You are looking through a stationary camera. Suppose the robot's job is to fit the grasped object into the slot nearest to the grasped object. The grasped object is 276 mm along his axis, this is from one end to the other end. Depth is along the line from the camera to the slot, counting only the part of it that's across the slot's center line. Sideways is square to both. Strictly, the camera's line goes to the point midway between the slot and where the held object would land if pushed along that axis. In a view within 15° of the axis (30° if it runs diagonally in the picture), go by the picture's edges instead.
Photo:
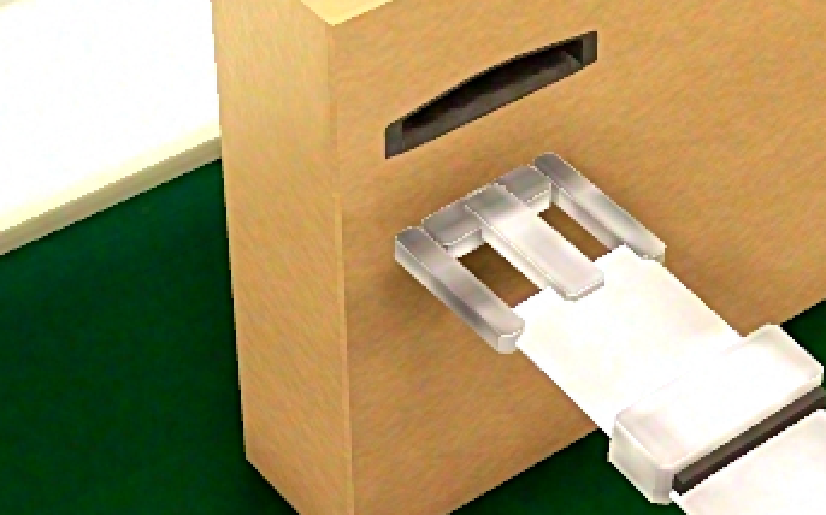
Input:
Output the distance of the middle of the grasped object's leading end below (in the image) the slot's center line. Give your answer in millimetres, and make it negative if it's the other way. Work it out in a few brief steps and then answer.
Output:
Leading end at (470, 194), slot at (494, 88)
Gap along the axis ≈ 3.5 mm
Pushed straight in, it lands at (449, 176)
Its miss has a component of 95.9 px toward the bottom of the picture
Scale that way ≈ 10.17 px/mm
Offset = 95.9 / 10.17 = 9.4 mm
So: 9.4

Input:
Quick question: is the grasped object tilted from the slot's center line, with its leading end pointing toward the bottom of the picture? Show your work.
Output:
Leading end at (470, 194)
30 mm back along its center line: (666, 377)
If it were straight, that would be at (667, 362)
The difference has a component of 12.9 px toward the bottom of the picture
At about 10.95 px/mm, that's 12.9 / 10.95 = 1.2 mm
Its tail end leans asin(1.2 / 30) = 2° that way, so its leading end points toward the top of the picture
So: No

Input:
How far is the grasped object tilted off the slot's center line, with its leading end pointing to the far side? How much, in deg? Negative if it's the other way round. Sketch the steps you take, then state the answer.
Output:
Leading end at (470, 194)
30 mm back along its center line: (666, 377)
If it were straight, that would be at (667, 362)
The difference has a component of 8.9 px to the far side
At about 5.78 px/mm, that's 8.9 / 5.78 = 1.5 mm
Its tail end leans asin(1.5 / 30) = 3° that way, so its leading end points to the near side
So: -3
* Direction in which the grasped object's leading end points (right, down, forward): [-0.65, -0.54, 0.54]
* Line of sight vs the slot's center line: 51°
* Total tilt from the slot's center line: 4°
